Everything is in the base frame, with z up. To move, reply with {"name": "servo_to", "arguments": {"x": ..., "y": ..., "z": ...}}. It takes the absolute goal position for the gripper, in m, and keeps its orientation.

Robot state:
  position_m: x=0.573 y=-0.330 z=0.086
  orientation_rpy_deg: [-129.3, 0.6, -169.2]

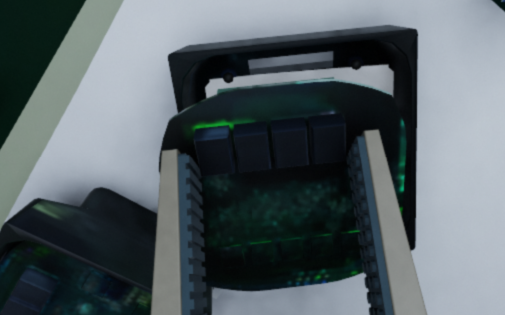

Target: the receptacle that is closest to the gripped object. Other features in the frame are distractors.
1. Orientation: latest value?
[-129.3, 0.6, -169.2]
